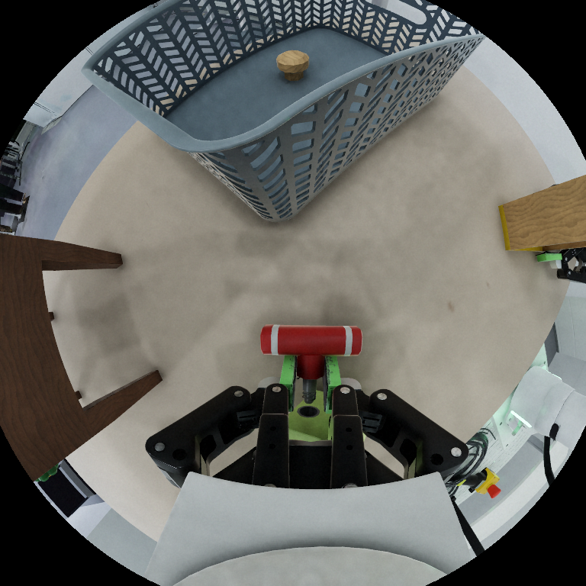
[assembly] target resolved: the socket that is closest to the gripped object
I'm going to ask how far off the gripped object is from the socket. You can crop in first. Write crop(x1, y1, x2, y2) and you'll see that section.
crop(270, 340, 370, 440)
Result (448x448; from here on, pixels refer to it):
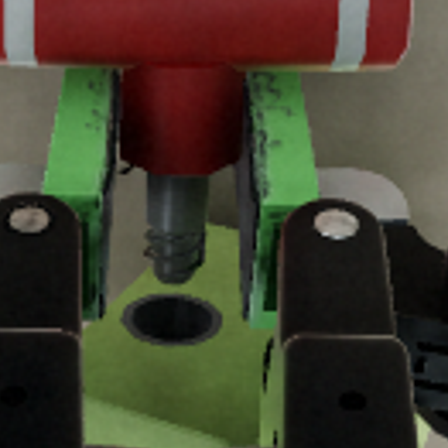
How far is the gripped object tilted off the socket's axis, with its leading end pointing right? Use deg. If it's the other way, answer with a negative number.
+1
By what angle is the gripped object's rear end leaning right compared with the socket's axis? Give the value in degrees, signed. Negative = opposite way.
-1
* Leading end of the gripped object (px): (173, 278)
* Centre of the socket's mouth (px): (172, 318)
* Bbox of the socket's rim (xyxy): [131, 297, 212, 341]
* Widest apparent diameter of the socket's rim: 82 px
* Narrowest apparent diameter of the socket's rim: 43 px
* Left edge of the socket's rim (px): (130, 316)
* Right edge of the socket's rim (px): (213, 320)
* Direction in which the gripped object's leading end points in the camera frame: [-0.01, 1.00, 0.06]
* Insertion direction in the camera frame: [-0.03, 1.00, 0.05]
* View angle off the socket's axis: 56°
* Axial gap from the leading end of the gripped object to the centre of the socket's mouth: 0.9 cm
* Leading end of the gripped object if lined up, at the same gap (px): (174, 272)
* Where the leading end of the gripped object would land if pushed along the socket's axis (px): (170, 324)
